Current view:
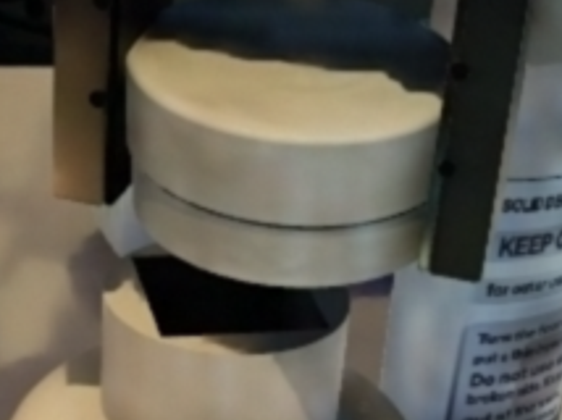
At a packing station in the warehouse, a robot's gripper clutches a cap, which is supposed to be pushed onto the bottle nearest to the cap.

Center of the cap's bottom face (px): (290, 200)
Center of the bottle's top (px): (228, 291)
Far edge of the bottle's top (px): (234, 236)
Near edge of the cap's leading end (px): (286, 286)
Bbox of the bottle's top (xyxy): [102, 236, 351, 354]
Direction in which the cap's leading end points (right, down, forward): [-0.10, 0.78, 0.61]
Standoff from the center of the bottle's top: 13 mm
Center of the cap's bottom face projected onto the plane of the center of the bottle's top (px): (282, 292)

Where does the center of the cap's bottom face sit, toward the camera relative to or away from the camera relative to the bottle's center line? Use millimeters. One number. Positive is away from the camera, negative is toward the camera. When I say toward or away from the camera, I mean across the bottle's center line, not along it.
1

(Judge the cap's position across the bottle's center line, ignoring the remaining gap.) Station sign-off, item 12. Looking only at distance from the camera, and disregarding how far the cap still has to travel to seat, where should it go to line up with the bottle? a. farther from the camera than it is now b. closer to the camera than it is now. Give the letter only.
b

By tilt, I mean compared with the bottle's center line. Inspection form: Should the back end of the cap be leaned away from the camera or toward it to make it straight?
The back end should be leaned 6° away from the camera.

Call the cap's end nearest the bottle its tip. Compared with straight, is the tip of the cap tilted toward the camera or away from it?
The tip is tilted 6° away from the camera.
